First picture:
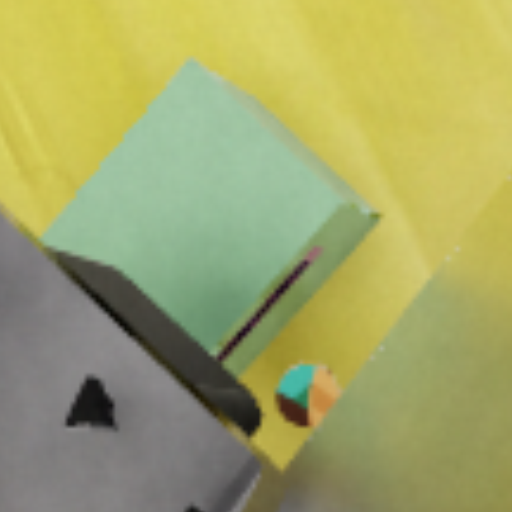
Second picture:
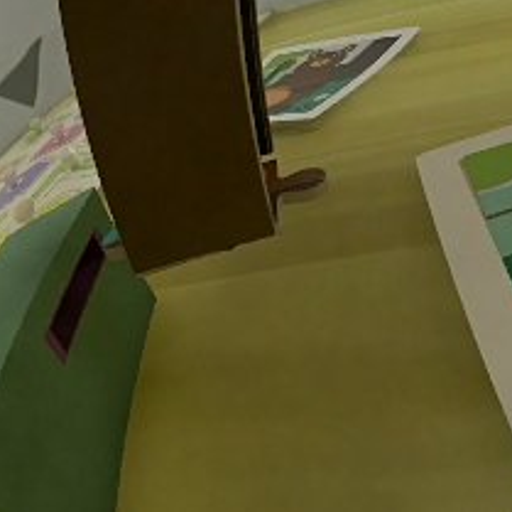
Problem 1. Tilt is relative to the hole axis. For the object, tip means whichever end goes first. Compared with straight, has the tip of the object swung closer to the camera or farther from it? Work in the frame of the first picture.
closer
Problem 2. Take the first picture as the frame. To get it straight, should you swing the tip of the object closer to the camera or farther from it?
farther
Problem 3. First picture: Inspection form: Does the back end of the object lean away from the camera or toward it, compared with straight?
The back end leans 7° away from the camera.
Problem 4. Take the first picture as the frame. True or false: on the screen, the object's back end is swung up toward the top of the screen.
True
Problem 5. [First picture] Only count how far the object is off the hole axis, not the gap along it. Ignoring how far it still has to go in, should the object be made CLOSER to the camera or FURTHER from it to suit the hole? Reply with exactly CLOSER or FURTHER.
FURTHER
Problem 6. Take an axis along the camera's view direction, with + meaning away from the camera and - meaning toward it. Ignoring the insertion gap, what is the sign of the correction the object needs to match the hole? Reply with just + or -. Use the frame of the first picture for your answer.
+
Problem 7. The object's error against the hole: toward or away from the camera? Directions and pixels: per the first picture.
Toward
